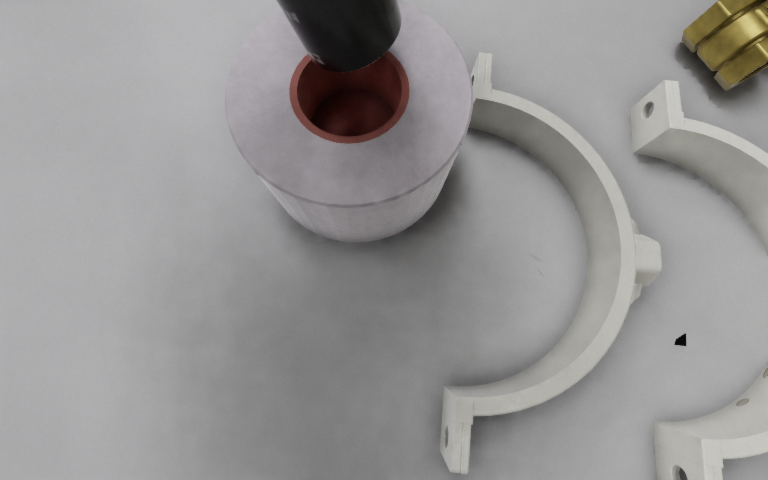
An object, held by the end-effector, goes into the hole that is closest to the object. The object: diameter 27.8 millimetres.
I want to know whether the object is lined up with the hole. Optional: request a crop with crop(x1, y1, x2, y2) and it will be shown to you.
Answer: crop(260, 0, 500, 240)
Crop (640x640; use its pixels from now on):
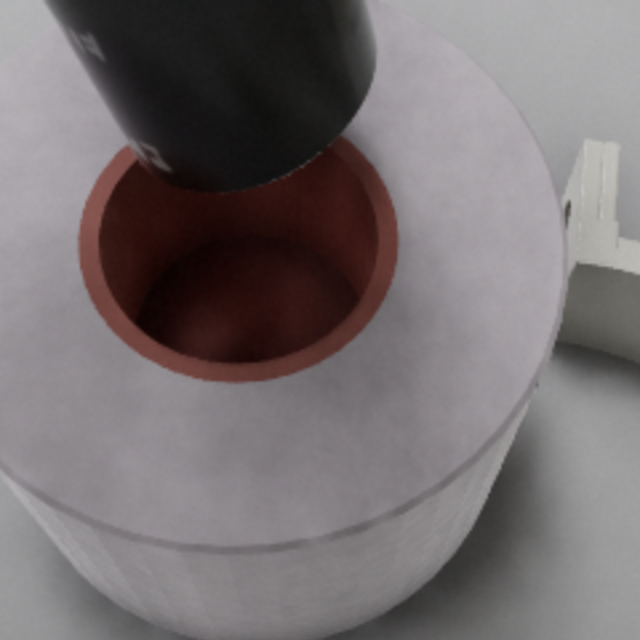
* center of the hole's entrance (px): (238,237)
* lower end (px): (251,92)
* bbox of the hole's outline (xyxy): [98, 120, 377, 363]
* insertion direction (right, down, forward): [-0.01, 0.23, 0.97]
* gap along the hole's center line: 11 mm
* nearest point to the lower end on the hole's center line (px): (230,169)
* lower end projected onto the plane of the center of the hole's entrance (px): (258,166)
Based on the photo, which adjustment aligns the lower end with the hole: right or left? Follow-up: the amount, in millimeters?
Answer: 3 mm left
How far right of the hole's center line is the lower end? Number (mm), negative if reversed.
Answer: 3
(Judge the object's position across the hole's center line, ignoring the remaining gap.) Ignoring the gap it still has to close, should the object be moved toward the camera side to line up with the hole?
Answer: Yes
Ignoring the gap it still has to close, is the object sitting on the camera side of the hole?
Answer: No
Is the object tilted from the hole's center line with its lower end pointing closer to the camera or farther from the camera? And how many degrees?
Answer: 6 degrees closer
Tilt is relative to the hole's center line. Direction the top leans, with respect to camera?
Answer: Away from the camera.
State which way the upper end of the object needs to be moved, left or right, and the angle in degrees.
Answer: Right, 16 degrees
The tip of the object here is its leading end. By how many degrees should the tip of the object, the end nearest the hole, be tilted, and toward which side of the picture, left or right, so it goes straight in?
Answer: 16° to the left
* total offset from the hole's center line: 10 mm
